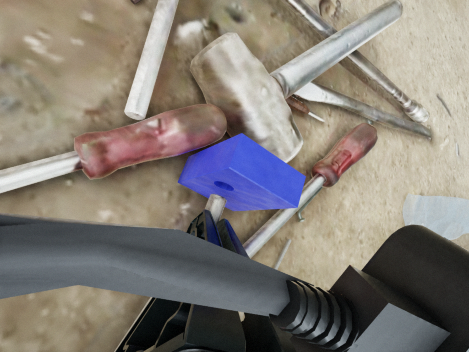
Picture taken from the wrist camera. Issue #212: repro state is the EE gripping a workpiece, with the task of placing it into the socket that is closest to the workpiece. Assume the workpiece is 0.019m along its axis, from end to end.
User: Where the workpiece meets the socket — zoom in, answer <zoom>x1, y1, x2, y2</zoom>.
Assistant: <zoom>160, 150, 260, 250</zoom>
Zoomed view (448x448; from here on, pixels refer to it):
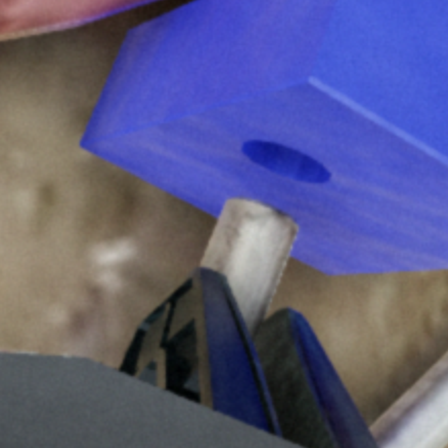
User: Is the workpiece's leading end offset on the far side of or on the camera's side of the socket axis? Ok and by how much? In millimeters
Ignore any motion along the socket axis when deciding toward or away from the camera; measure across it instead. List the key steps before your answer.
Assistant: Leading end at (264, 210), socket at (285, 162)
Gap along the axis ≈ 5.3 mm
Pushed straight in, it lands at (278, 172)
Its miss has a component of 11.7 px away from the camera
Scale that way ≈ 2.4 px/mm
Offset = 11.7 / 2.4 = 4.9 mm
=> Far side, 4.9 mm
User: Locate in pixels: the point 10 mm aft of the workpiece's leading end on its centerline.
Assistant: (235, 284)
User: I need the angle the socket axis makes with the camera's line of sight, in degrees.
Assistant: 72 degrees
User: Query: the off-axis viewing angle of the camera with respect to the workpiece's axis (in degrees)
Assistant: 78 degrees
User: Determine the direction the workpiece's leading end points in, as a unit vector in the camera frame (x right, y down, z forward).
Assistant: [0.34, -0.89, 0.29]
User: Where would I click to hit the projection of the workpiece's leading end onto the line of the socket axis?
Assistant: (271, 201)
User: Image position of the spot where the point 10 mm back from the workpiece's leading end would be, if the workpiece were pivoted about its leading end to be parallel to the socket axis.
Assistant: (237, 284)
